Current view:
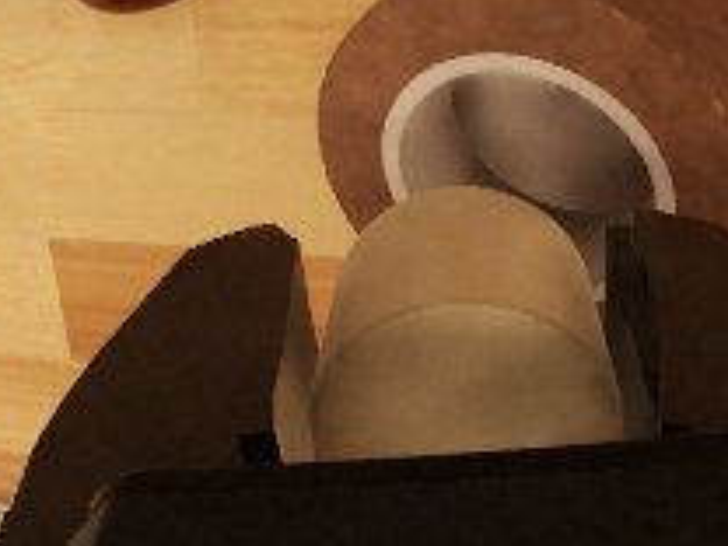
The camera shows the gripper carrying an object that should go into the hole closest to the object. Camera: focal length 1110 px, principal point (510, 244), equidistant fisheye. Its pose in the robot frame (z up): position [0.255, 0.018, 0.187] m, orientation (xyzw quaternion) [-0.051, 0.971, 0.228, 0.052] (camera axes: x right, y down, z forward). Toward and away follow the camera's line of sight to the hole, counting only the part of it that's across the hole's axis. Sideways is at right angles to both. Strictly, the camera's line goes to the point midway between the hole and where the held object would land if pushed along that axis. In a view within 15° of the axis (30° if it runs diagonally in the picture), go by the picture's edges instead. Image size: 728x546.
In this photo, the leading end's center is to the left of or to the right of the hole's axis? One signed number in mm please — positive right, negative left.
0.3

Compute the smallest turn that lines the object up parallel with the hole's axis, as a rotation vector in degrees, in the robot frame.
[-21, 21, -2]

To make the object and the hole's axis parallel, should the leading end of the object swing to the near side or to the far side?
near side

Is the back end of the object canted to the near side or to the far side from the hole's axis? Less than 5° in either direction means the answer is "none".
near side

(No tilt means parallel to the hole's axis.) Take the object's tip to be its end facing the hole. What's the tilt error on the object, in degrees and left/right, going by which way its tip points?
12° left

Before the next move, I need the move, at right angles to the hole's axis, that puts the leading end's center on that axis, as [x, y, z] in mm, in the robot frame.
[0.2, -0.5, 0.1]

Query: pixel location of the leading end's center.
(462, 304)

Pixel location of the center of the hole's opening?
(523, 188)

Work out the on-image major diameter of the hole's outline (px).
273 px

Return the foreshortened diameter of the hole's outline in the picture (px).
201 px

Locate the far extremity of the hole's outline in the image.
(478, 270)

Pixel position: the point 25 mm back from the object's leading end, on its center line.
(464, 419)

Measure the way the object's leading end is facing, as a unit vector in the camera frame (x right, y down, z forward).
[-0.05, -0.38, 0.93]

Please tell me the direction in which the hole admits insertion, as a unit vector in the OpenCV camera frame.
[0.34, -0.63, 0.70]

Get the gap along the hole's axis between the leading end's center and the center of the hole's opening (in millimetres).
21.3 mm

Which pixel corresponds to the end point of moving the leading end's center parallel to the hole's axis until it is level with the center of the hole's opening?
(524, 192)

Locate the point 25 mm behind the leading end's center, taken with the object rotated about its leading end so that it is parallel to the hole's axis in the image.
(371, 472)

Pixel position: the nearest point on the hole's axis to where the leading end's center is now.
(461, 300)
